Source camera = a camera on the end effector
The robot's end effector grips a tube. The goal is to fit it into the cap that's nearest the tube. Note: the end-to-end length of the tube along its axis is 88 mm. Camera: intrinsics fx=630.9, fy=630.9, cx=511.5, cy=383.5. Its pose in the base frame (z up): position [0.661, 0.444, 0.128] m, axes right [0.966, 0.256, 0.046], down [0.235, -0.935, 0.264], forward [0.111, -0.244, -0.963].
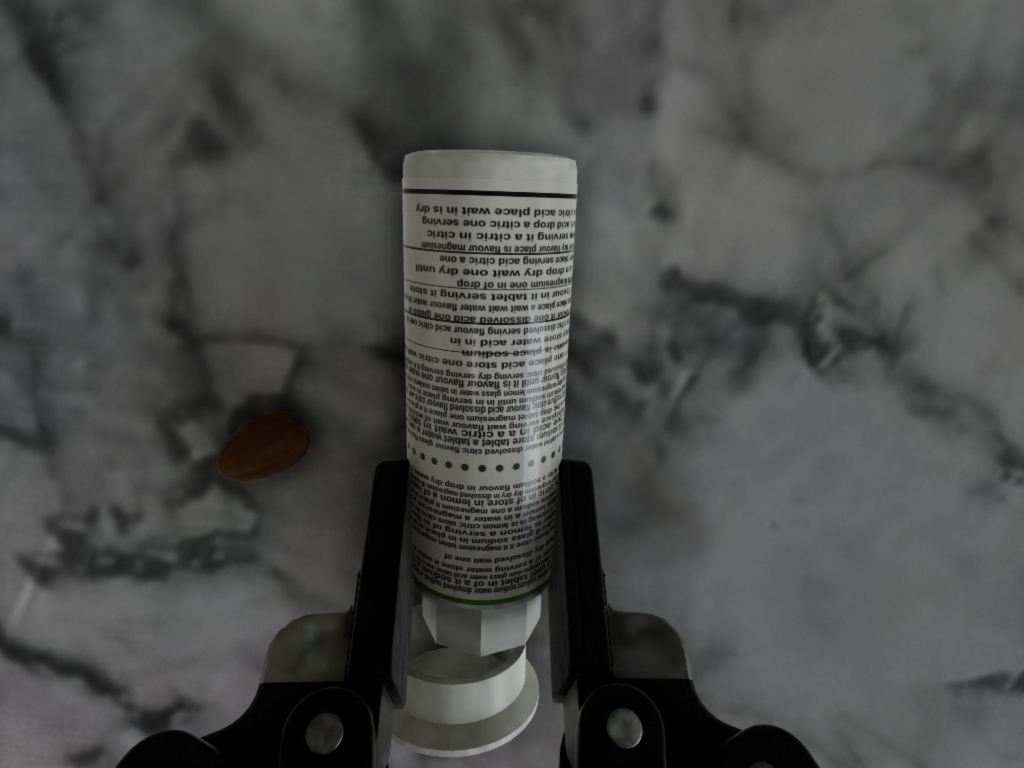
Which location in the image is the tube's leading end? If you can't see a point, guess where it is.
[481, 616]
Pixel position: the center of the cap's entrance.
[456, 636]
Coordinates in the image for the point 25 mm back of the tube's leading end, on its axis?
[483, 505]
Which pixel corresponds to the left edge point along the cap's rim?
[393, 636]
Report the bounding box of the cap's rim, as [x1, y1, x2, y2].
[394, 601, 516, 678]
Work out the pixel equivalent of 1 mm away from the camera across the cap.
3.0
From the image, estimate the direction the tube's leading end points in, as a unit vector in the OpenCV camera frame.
[-0.03, 0.96, 0.28]
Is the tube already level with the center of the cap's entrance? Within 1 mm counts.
No
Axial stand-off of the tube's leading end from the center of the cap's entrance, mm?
4.7 mm
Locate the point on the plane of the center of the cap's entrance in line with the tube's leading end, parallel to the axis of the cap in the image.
[481, 636]
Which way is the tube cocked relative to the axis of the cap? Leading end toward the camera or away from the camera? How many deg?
3° away
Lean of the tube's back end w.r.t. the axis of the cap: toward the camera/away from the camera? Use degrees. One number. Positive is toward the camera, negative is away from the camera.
+3
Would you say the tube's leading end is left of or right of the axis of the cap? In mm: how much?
5.1 mm right
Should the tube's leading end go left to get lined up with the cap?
Yes
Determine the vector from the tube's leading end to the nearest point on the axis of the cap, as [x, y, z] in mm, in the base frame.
[-5.0, -1.1, -0.2]
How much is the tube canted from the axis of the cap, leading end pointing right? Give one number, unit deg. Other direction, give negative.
0
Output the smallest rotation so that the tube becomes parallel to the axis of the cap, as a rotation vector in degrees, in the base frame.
[-3, -1, 0]
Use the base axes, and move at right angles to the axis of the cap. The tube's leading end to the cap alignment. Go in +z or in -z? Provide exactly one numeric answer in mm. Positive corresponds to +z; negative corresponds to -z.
-0.2
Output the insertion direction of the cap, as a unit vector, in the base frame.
[0.22, -0.97, 0.04]
